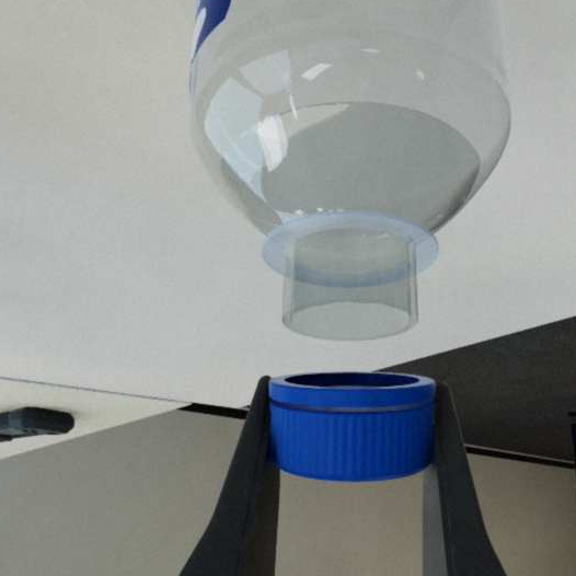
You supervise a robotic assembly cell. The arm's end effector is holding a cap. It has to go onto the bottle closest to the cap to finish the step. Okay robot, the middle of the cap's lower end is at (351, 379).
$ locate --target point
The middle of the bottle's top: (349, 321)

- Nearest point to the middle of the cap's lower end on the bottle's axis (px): (350, 369)
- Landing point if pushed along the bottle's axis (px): (351, 334)

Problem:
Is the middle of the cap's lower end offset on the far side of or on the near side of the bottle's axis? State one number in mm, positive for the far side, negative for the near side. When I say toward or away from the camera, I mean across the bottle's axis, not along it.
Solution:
7.8

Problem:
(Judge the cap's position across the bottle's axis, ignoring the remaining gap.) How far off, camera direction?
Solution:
7.8 mm too far from the camera.

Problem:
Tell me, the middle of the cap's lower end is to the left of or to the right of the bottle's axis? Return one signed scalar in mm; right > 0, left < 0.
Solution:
0.3

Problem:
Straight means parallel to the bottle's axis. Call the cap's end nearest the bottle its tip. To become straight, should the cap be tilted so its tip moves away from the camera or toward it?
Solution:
It should be tilted so its tip moves away from the camera.

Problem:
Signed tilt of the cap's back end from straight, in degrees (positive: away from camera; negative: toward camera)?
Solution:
+19.2°
